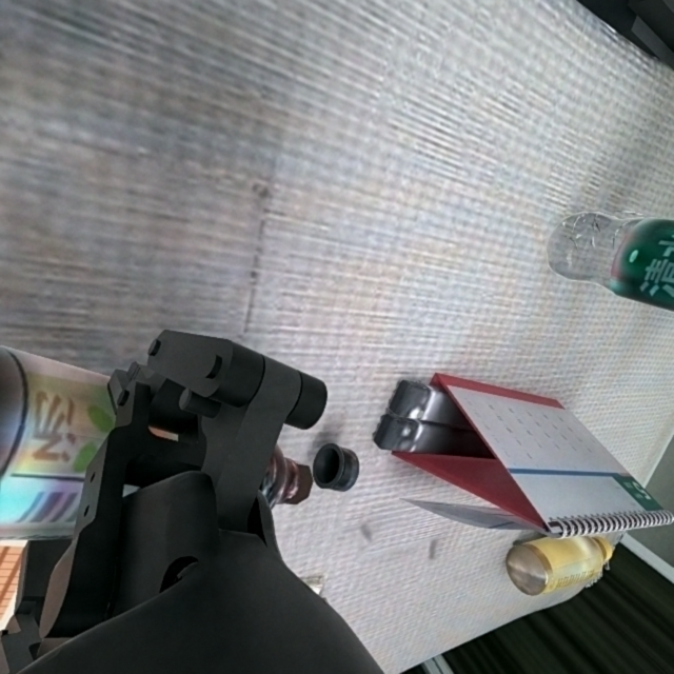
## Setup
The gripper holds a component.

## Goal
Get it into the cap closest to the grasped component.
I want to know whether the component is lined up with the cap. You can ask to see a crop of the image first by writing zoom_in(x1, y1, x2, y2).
zoom_in(230, 420, 390, 580)
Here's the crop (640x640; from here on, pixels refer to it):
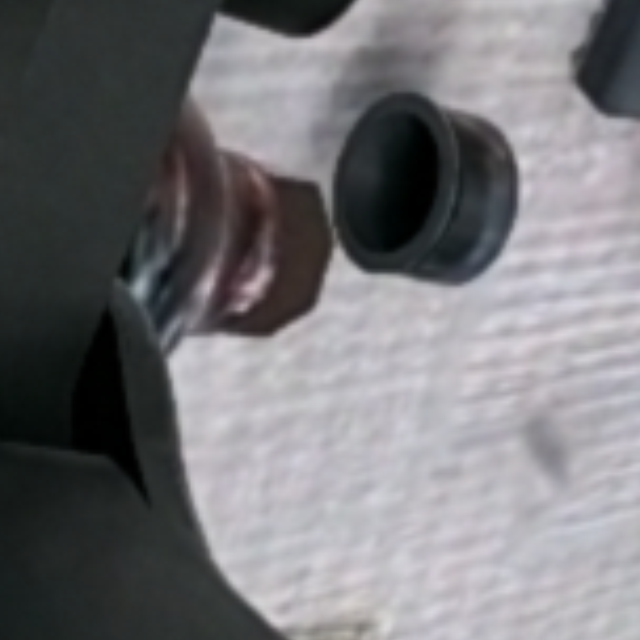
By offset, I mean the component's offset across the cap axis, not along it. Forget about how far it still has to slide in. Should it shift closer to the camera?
No
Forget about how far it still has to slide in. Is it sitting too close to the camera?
Yes
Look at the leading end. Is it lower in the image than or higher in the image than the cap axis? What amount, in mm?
Lower, 15 mm
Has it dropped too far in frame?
Yes
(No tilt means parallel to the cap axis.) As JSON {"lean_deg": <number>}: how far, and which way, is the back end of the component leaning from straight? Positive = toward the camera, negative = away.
{"lean_deg": 9.3}
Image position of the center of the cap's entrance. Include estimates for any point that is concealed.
(390, 181)
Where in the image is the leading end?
(272, 249)
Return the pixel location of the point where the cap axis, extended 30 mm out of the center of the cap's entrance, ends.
(257, 145)
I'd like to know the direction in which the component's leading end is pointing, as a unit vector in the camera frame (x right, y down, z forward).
[0.60, 0.35, 0.72]
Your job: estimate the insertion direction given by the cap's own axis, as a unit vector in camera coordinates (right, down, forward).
[0.71, 0.38, 0.59]
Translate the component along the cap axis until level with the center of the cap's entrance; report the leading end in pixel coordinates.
(422, 282)
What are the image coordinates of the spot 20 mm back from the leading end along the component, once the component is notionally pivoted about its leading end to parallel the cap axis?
(168, 226)
